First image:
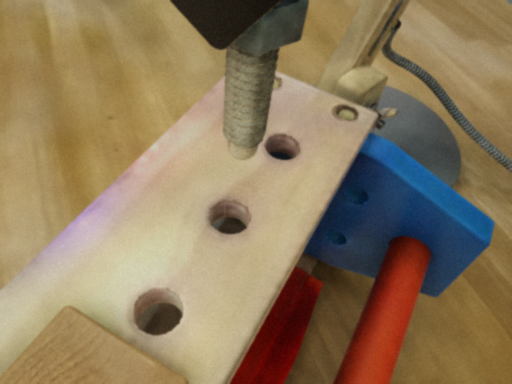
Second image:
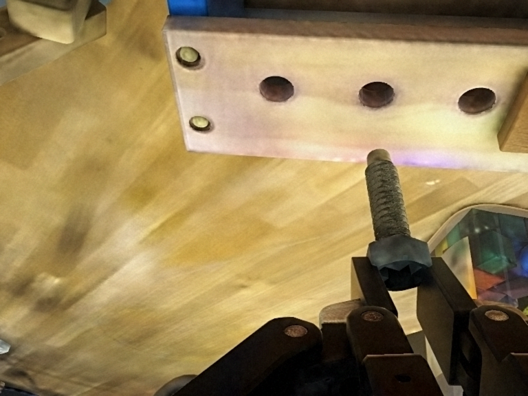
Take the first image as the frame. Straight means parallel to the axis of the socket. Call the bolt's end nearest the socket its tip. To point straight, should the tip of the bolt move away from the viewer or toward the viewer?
toward
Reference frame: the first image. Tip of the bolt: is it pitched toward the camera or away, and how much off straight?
Away, 6.1°
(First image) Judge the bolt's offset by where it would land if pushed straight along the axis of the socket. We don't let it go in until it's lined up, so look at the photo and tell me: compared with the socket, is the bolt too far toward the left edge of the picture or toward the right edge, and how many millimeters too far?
Toward the right edge, 2 mm
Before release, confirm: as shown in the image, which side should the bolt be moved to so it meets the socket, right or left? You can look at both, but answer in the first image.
Left
